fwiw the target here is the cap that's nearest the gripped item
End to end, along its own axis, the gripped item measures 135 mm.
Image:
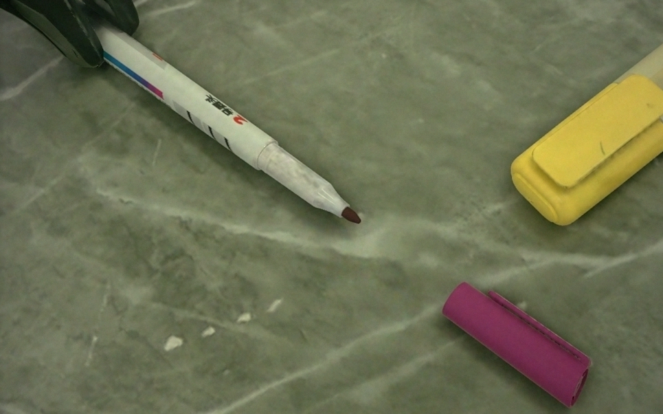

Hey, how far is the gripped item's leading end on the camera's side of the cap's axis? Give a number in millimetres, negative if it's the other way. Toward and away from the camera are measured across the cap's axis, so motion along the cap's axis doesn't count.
1.5
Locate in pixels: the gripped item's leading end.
[360, 222]
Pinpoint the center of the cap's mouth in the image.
[454, 297]
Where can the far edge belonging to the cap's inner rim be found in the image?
[457, 300]
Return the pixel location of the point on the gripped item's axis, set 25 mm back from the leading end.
[293, 174]
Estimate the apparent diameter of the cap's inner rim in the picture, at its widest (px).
35
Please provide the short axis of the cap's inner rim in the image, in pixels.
9
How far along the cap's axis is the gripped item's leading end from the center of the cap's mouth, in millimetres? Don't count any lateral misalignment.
33.7 mm
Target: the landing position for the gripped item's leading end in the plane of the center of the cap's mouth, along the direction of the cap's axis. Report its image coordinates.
[457, 291]
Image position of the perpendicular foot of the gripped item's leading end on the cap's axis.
[357, 229]
